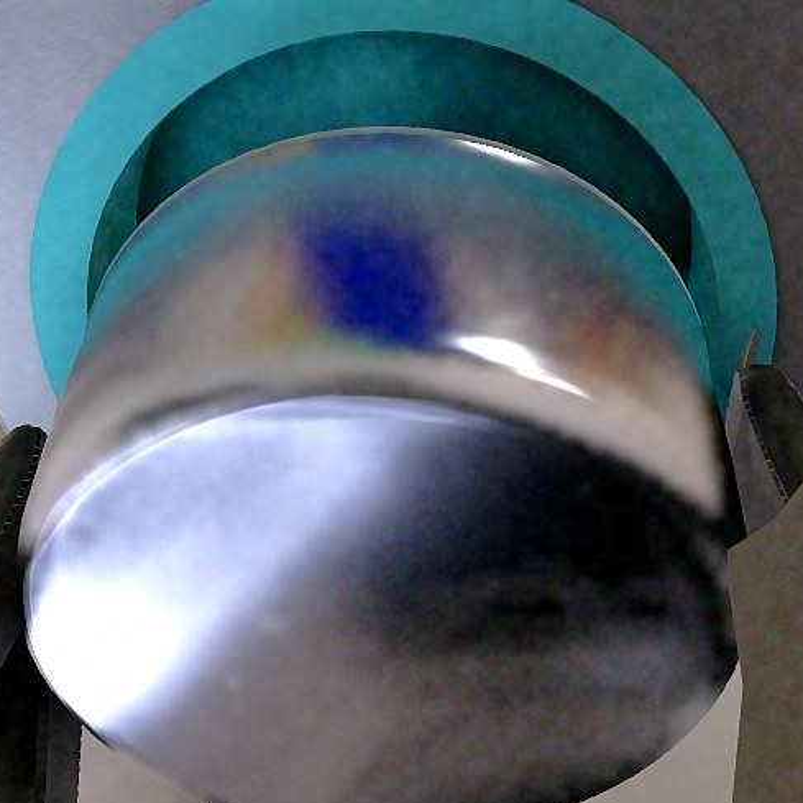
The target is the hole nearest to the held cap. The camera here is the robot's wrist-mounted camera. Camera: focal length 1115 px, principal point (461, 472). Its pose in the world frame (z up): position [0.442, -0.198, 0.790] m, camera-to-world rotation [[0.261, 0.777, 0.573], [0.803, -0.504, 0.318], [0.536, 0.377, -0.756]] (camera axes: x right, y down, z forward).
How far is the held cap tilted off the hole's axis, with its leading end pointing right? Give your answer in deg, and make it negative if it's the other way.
-3
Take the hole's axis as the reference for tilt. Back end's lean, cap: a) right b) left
a
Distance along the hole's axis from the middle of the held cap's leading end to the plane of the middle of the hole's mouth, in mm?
5.0 mm
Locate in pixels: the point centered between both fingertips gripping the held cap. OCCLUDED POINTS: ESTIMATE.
(393, 428)
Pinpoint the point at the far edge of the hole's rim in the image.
(375, 583)
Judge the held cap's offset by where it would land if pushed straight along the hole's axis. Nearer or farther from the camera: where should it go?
nearer
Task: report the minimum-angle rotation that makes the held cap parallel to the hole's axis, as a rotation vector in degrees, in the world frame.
[0, -5, -3]
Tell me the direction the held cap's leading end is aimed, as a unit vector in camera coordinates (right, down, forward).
[-0.01, -0.68, 0.74]
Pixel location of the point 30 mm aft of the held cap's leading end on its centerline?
(389, 604)
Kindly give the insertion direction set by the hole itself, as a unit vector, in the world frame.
[0.00, 0.57, -0.82]
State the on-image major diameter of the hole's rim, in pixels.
634 px
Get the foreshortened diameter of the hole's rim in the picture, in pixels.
549 px
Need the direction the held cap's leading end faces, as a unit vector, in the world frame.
[-0.11, 0.57, -0.82]
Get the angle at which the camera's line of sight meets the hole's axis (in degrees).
31°
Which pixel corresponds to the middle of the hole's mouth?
(403, 354)
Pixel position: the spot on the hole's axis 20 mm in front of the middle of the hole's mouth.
(390, 454)
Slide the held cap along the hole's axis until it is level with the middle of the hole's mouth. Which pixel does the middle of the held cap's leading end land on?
(402, 383)
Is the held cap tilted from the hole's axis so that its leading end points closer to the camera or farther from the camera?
closer
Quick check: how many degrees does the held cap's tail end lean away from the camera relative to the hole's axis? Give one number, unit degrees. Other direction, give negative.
5
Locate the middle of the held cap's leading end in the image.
(399, 406)
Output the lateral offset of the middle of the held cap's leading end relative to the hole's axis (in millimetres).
4.0 mm
